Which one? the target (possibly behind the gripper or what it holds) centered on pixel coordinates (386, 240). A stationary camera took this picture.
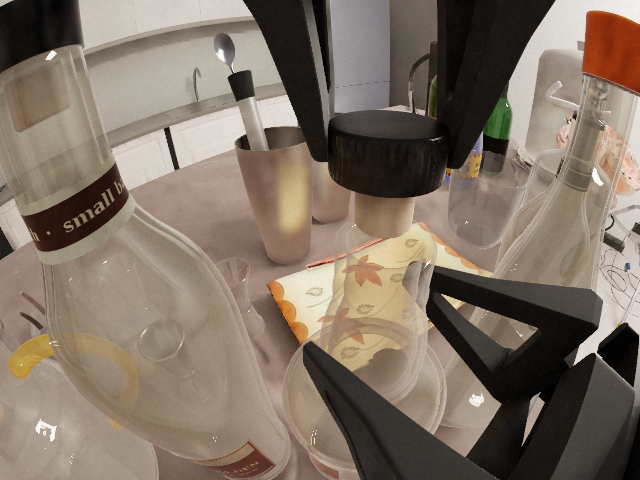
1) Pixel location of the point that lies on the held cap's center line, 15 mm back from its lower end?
[386, 171]

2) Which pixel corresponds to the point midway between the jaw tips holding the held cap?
[387, 154]

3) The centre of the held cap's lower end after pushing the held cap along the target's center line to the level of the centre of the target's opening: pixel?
[381, 243]

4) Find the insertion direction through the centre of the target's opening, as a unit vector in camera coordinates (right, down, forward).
[0.05, 0.79, 0.61]

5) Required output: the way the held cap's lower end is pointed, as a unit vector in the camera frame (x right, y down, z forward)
[0.05, 0.80, 0.60]

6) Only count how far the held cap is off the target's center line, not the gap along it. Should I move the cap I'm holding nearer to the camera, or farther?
I should move it farther.

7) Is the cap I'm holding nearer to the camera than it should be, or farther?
It's nearer than it should be.

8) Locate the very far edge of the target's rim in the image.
[388, 218]

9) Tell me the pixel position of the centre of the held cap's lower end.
[382, 223]

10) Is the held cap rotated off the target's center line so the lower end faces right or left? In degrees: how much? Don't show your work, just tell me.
0.2° right
